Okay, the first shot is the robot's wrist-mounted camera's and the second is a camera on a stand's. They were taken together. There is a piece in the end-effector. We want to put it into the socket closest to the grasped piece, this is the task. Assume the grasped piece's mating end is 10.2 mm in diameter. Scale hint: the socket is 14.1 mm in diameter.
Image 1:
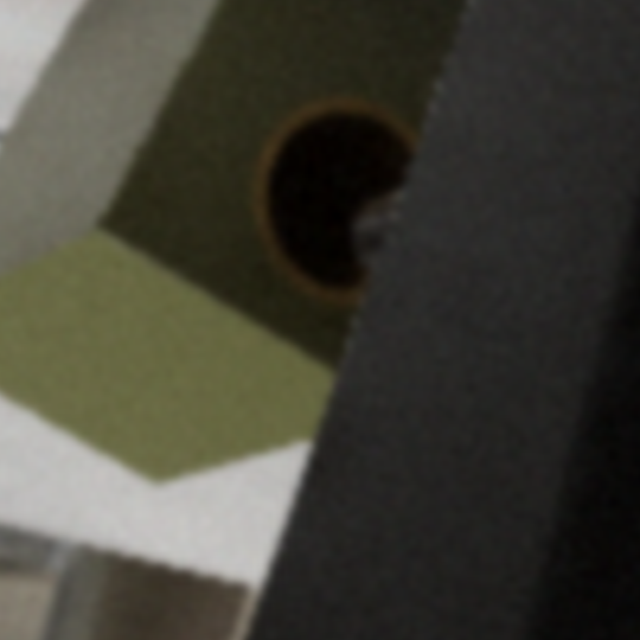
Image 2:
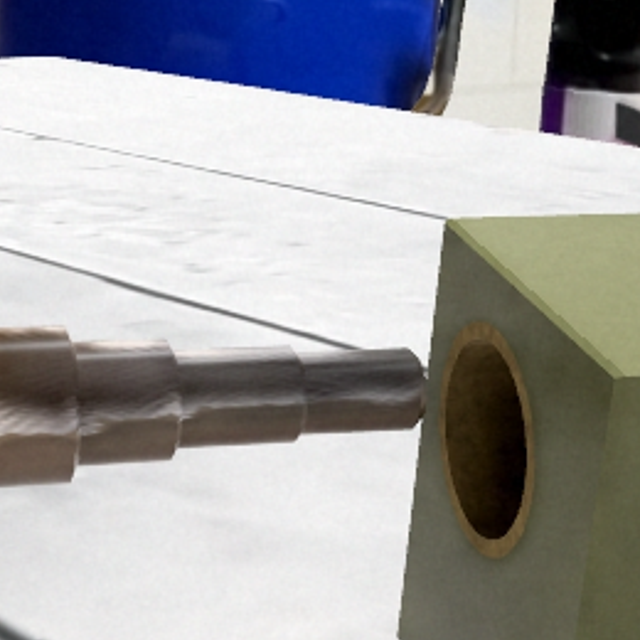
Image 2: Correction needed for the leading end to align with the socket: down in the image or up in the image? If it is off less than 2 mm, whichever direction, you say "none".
down

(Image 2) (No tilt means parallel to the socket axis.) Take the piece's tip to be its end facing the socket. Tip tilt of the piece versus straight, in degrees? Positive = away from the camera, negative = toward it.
-4°

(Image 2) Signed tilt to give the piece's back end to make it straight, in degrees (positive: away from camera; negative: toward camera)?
-4°

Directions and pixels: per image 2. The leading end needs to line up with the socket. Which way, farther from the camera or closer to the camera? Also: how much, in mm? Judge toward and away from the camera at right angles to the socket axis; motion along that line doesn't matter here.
closer, 0.4 mm
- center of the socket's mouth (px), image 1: (349, 200)
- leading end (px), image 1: (380, 238)
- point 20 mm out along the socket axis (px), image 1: (473, 146)
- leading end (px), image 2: (417, 388)
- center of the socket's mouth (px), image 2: (483, 438)
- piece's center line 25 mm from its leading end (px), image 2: (60, 404)
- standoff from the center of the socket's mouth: 4.6 mm
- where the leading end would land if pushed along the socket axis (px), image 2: (477, 384)
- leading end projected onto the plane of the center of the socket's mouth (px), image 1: (353, 249)
